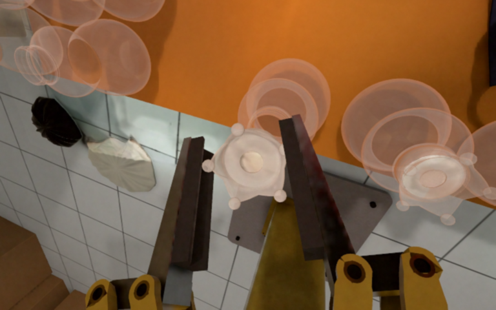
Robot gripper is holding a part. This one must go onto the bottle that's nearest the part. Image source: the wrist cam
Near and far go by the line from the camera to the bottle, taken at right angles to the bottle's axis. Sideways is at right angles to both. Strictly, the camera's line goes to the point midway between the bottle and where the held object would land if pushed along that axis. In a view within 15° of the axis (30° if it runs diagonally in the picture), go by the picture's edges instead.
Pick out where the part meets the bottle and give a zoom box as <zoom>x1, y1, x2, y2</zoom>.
<zoom>200, 80, 330, 210</zoom>
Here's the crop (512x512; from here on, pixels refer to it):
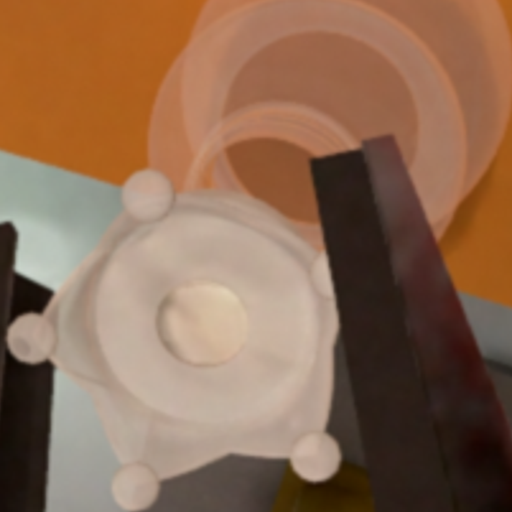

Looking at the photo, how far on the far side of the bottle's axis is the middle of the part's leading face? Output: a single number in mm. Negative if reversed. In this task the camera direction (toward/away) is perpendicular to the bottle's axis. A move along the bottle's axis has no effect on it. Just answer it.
5

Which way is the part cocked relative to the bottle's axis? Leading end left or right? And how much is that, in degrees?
Left, 3.9°

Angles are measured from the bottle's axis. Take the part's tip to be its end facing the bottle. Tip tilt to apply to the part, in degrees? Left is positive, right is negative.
-3.9°

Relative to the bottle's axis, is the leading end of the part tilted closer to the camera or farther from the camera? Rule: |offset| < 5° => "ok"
Farther
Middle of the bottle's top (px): [265, 216]
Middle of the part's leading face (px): [212, 296]
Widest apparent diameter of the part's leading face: 218 px
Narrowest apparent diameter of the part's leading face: 206 px
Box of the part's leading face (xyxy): [105, 189, 321, 397]
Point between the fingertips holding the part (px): [172, 226]
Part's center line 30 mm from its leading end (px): [190, 358]
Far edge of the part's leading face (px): [161, 382]
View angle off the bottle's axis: 24.8°
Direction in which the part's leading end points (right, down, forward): [0.13, -0.29, 0.95]
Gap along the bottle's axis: 31 mm
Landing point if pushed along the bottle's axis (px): [252, 231]
